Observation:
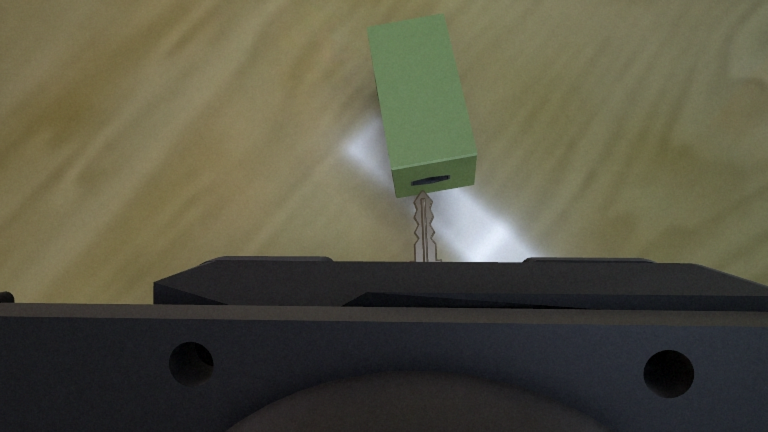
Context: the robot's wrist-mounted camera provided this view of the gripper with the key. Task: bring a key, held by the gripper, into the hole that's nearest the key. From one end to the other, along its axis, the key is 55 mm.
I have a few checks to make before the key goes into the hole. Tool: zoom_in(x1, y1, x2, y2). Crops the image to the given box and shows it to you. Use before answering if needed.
zoom_in(350, 120, 480, 250)
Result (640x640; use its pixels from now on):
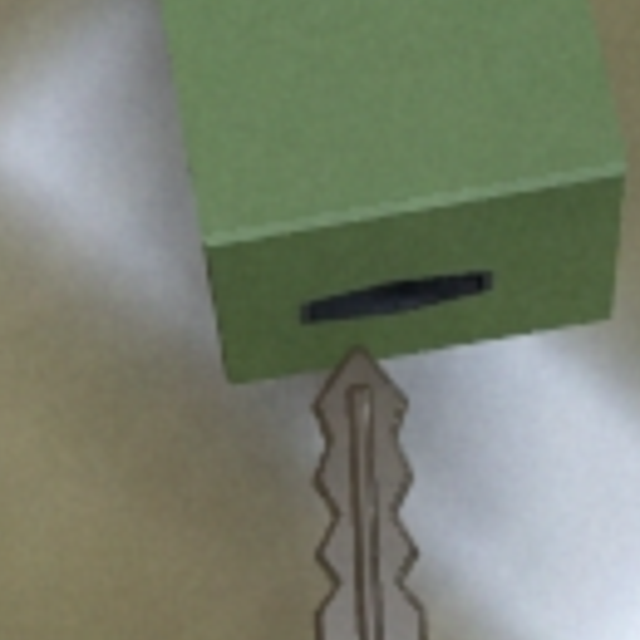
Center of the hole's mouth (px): (396, 297)
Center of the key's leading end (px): (357, 349)
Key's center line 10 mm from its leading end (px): (366, 536)
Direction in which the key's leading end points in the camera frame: [-0.03, -0.96, 0.28]
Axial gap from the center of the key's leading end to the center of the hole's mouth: 2.6 mm
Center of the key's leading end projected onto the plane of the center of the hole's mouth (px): (348, 305)

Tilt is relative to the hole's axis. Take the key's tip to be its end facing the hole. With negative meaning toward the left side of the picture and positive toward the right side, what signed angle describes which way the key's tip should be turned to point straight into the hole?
-8°

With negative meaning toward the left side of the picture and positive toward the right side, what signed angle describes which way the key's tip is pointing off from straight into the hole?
+8°

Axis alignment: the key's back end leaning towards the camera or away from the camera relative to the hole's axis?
Away

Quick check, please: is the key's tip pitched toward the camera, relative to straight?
Yes
